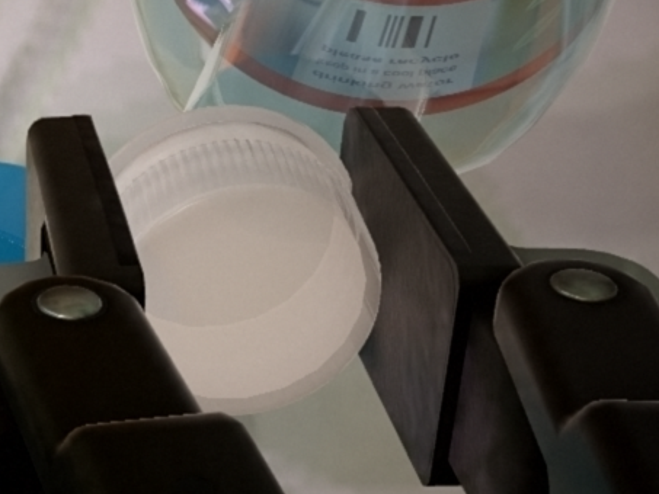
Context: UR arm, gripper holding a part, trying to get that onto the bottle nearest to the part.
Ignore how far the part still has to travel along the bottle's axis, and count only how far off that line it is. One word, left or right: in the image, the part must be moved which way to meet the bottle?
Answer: right
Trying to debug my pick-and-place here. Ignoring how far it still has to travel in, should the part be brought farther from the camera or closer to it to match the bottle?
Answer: Closer
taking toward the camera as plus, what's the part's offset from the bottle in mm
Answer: -1.1 mm
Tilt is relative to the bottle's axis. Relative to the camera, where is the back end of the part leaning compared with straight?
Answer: Toward the camera
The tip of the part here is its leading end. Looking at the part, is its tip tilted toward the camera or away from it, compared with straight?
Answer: away
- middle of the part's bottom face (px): (216, 229)
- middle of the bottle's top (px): (289, 153)
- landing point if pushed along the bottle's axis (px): (249, 147)
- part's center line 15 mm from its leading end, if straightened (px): (180, 318)
